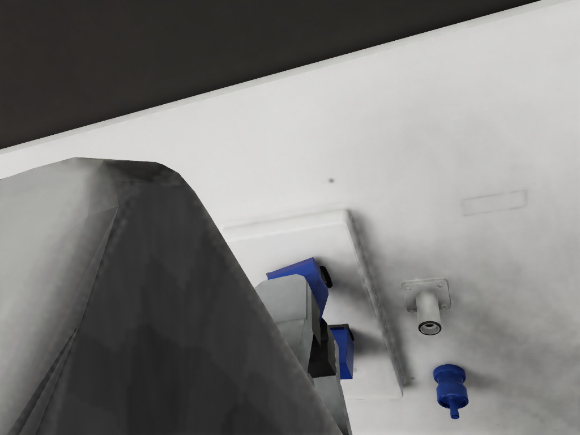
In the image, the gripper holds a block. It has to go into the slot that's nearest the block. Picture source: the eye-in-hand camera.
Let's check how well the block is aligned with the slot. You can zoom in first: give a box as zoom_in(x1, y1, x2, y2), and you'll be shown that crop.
zoom_in(230, 190, 370, 330)
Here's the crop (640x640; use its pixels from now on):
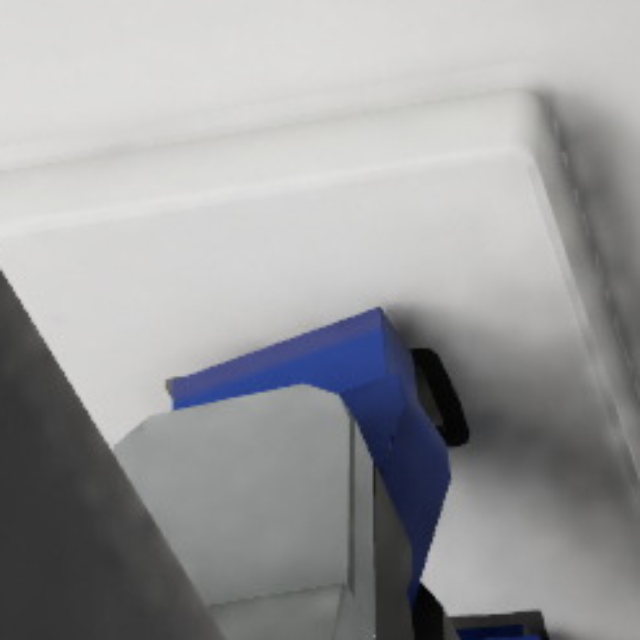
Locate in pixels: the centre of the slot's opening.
[319, 411]
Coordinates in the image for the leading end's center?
[291, 368]
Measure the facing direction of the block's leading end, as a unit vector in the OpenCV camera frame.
[-0.04, -0.65, 0.76]
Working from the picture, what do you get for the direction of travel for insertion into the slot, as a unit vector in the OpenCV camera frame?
[0.15, -0.64, 0.75]
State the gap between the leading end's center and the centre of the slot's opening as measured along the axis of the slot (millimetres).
3 mm
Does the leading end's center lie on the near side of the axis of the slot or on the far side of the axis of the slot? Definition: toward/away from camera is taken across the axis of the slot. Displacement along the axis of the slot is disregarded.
Near side
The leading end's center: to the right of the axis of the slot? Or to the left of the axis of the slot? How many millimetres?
Left, 3 mm
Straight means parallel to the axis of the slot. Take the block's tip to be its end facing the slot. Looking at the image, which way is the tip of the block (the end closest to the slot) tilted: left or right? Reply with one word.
left
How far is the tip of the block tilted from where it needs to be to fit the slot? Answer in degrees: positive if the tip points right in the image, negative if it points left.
-11°
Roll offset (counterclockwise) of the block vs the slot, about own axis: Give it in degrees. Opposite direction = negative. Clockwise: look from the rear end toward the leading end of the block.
7
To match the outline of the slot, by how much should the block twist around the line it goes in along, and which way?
Clockwise, 7°.
